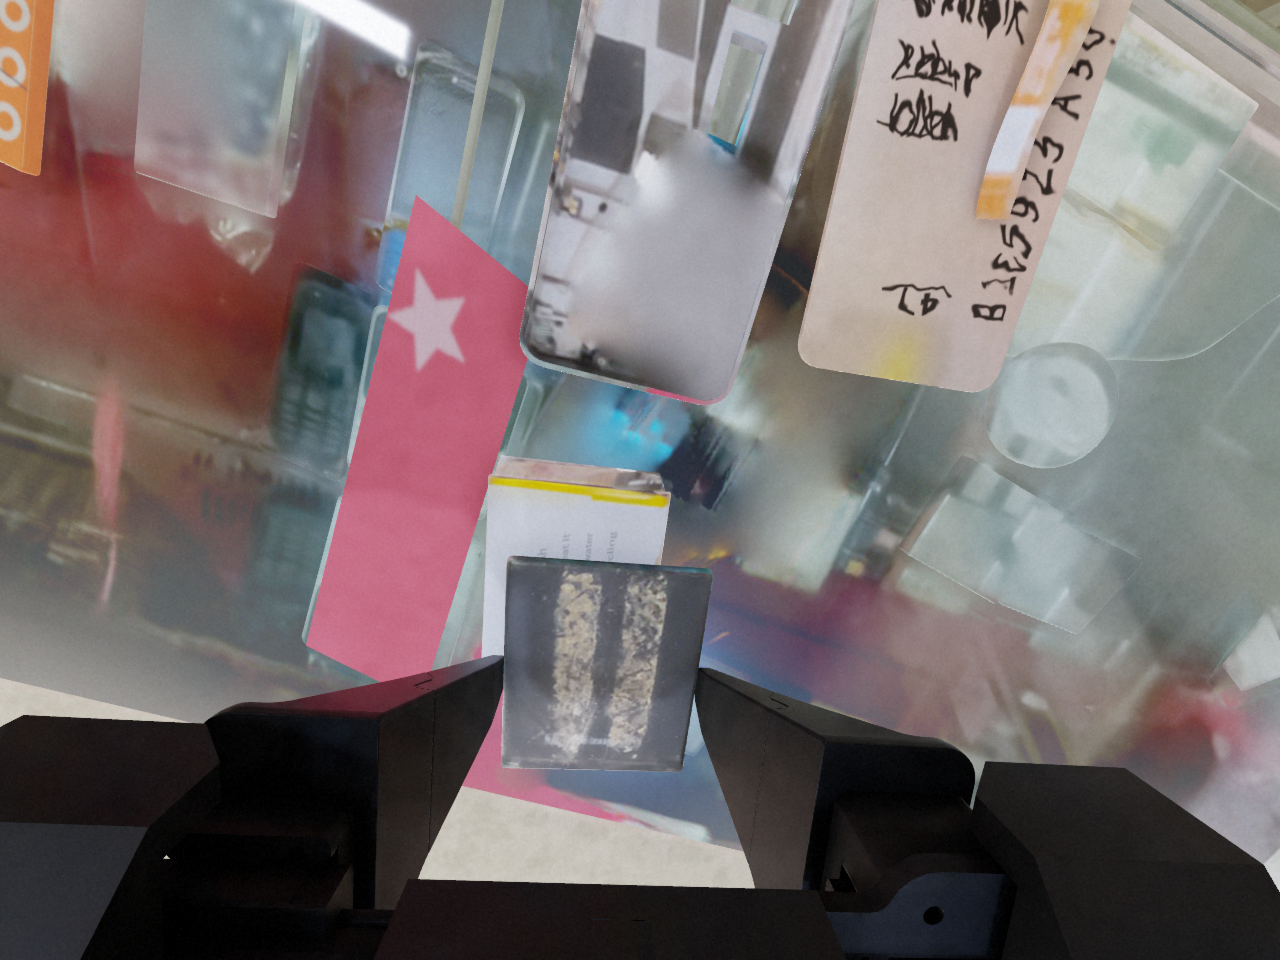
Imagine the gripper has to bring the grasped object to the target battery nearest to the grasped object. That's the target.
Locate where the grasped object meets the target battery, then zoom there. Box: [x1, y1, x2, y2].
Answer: [330, 470, 820, 960]
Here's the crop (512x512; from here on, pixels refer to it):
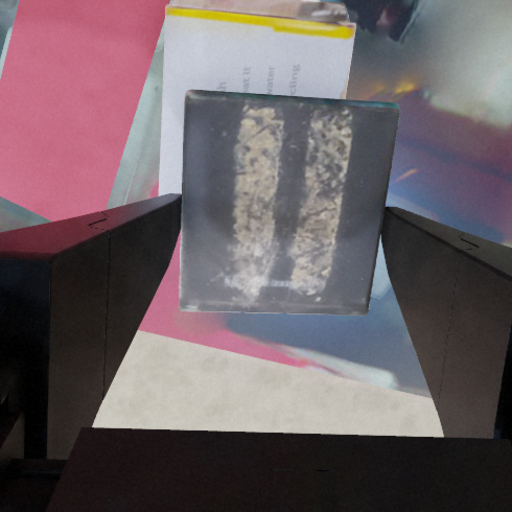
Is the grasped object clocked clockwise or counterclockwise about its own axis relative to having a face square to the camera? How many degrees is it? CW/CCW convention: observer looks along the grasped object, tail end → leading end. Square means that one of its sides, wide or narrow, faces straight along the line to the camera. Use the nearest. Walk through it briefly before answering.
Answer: Across its leading end, its midline runs from (183, 202) to (381, 210)
Square to the camera, that would run from (183, 208) to (382, 204)
So it's rolled about 4° clockwise
Answer: 4° clockwise
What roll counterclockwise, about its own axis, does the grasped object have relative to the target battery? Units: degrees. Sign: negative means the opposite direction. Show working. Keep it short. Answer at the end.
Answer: Across its leading end, its midline runs from (183, 202) to (381, 210)
Matched to the target battery, that would run from (183, 200) to (381, 211)
So it's rolled about 1° counterclockwise
Answer: +1
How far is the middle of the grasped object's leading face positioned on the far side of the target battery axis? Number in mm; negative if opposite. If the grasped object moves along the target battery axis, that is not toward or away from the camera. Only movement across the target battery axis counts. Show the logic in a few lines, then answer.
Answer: Leading end at (284, 206), target battery at (251, 131)
Gap along the axis ≈ 22.8 mm
Pushed straight on, it lands at (285, 162)
Its miss has a component of 29.0 px away from the camera
Scale that way ≈ 2.54 px/mm
Offset = 29.0 / 2.54 = 11.4 mm
Answer: +11.4
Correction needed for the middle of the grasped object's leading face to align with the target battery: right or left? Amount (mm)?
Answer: 12.3 mm left
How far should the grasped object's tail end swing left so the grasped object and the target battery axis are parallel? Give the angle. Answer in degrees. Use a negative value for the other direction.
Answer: 0
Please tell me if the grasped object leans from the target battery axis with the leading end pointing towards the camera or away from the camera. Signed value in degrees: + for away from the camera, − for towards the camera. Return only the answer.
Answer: +1
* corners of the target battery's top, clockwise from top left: (162, 6), (357, 24), (325, 236), (155, 226)
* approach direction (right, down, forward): [-0.06, -0.31, 0.95]
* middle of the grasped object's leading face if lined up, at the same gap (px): (245, 172)
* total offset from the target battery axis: 16.8 mm
